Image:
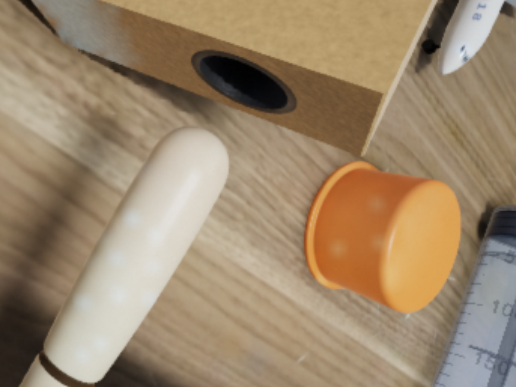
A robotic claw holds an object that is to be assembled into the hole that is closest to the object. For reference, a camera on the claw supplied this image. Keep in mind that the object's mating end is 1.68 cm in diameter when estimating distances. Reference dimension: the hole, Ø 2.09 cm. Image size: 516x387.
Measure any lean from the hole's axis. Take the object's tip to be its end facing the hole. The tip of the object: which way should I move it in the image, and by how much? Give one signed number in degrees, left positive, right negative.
3°
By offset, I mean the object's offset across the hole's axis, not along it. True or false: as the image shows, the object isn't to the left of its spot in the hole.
False
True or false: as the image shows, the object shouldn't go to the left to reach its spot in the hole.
True
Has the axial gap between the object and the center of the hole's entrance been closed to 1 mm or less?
no
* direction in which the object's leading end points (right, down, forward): [0.51, -0.86, -0.01]
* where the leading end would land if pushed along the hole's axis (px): (241, 71)
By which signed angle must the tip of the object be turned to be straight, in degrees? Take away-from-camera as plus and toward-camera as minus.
+8°
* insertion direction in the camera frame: [0.47, -0.87, 0.14]
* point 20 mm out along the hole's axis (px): (200, 163)
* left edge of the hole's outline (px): (199, 62)
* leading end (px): (209, 132)
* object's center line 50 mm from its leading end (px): (83, 342)
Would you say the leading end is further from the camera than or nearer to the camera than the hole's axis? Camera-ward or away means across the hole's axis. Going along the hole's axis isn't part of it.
nearer
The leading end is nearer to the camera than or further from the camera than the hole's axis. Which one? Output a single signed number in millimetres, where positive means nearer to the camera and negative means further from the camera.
5.6
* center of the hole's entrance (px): (242, 83)
